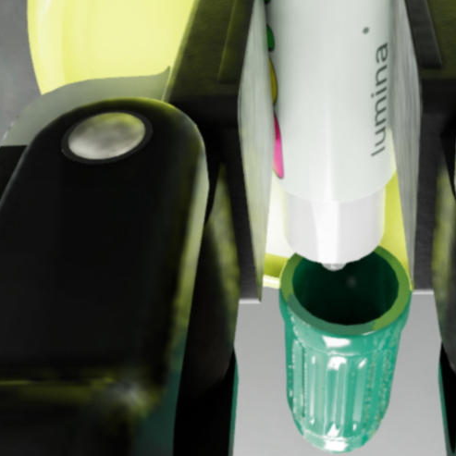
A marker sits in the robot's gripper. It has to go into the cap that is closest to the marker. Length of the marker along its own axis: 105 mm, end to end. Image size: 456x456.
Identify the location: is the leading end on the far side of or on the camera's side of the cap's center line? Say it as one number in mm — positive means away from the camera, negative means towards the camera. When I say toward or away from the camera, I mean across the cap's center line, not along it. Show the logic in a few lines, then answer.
Leading end at (334, 266), cap at (345, 282)
Gap along the axis ≈ 1.5 mm
Pushed straight in, it lands at (333, 273)
Its miss has a component of 8.1 px away from the camera
Scale that way ≈ 5.35 px/mm
Offset = 8.1 / 5.35 = 1.5 mm
Answer: 1.5

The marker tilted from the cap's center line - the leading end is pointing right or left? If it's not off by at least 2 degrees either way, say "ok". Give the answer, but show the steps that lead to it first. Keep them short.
Leading end at (334, 266)
30 mm back along its center line: (329, 88)
If it were straight, that would be at (343, 88)
The difference has a component of 14.6 px left
At about 8.49 px/mm, that's 14.6 / 8.49 = 1.7 mm
Its tail end leans asin(1.7 / 30) = 3° that way, so its leading end points right
Answer: right

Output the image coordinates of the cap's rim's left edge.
(291, 278)

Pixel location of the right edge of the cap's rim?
(399, 286)

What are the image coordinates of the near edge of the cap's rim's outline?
(343, 325)

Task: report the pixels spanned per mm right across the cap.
7.2

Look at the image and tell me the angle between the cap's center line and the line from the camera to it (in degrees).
42

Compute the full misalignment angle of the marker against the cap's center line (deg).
3

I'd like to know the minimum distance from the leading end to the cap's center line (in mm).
2.3
